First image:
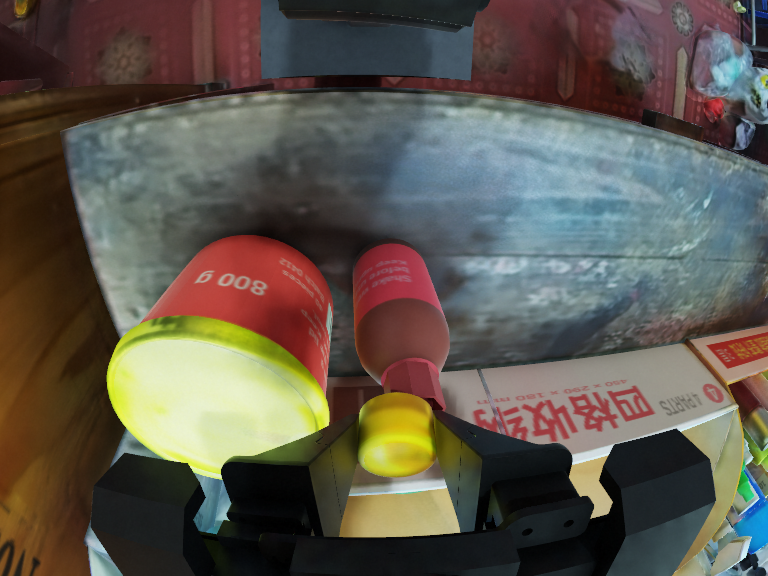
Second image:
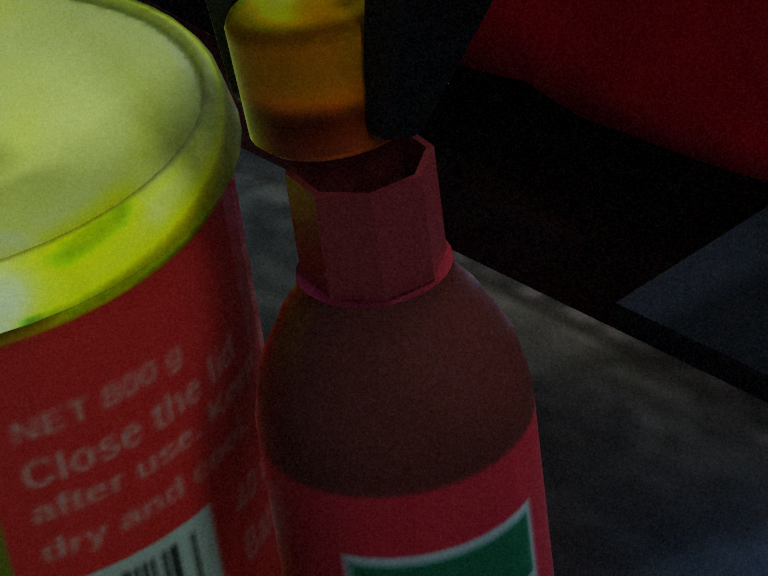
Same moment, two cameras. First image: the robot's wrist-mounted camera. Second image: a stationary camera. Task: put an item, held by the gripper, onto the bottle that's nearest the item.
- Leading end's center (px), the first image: (396, 413)
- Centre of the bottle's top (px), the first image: (416, 413)
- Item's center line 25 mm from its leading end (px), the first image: (397, 458)
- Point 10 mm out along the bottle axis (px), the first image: (420, 430)
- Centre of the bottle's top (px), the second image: (359, 159)
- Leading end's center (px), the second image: (337, 124)
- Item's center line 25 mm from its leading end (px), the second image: (311, 7)
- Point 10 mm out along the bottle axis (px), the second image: (352, 113)
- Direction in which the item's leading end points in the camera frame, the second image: [0.19, 0.86, 0.48]
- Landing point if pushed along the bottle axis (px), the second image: (338, 134)
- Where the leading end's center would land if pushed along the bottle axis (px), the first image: (395, 409)
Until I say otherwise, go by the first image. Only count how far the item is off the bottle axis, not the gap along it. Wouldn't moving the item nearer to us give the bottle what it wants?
No
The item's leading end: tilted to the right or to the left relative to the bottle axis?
Right
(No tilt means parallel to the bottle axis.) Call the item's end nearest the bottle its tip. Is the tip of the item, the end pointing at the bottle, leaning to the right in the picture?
Yes
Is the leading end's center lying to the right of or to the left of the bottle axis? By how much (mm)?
Left, 9.7 mm
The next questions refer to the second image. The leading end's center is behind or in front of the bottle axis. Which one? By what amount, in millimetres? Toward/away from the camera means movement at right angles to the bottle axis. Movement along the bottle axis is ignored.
Behind, 10.8 mm
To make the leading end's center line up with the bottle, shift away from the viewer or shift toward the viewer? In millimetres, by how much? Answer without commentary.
Toward, 10.8 mm
